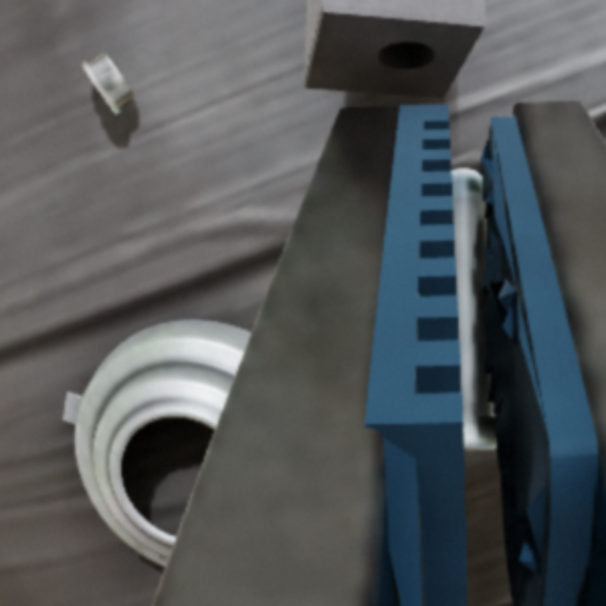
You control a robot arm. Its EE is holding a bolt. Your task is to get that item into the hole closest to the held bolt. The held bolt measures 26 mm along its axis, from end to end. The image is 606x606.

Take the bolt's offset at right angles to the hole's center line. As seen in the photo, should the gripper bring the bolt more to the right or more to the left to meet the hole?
It should bring it more to the left.

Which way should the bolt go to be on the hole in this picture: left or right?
left

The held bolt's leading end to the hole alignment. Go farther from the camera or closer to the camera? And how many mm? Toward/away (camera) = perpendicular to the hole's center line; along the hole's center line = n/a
closer, 13.7 mm

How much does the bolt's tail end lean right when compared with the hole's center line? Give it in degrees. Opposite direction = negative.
-1

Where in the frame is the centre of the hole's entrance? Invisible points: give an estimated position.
(406, 55)

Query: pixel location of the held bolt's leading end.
(461, 173)

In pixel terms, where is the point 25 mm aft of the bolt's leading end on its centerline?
(469, 438)

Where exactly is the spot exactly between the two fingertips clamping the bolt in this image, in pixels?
(463, 233)

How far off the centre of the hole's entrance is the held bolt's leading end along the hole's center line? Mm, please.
5.7 mm

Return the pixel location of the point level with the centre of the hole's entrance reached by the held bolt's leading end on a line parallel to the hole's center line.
(458, 119)

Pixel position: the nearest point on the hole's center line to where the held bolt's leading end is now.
(407, 117)

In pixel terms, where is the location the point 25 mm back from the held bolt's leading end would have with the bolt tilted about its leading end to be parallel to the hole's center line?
(474, 437)

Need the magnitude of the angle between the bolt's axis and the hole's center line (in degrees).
1°
